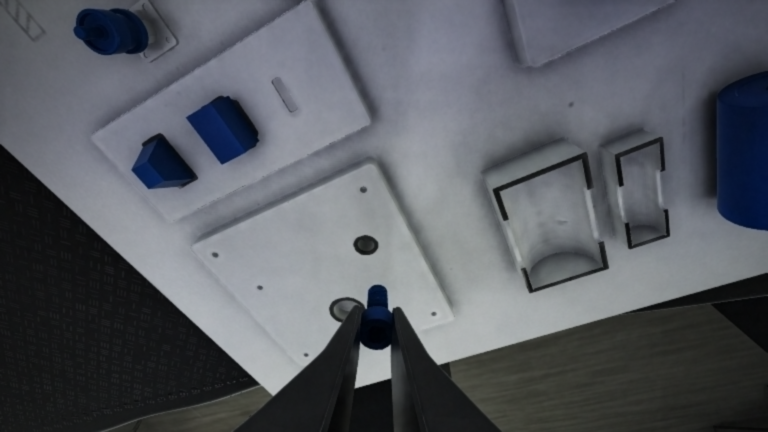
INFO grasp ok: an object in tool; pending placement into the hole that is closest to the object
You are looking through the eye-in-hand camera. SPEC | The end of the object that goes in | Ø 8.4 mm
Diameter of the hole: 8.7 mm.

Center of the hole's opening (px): (365, 245)
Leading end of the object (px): (377, 292)
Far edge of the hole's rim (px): (365, 252)
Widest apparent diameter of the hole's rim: 17 px
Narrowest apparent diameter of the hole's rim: 14 px
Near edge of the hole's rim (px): (366, 238)
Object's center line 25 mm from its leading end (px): (376, 329)
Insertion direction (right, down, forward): [0.02, -0.50, 0.87]
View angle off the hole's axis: 35.2°
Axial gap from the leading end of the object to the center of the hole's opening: 36 mm
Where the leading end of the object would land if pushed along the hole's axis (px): (380, 244)
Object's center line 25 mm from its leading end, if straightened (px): (375, 341)
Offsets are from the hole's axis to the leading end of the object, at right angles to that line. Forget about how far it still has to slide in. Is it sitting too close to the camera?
Yes
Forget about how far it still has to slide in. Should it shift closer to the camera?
No
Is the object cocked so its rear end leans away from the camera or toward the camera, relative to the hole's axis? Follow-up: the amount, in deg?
Toward, 12.7°
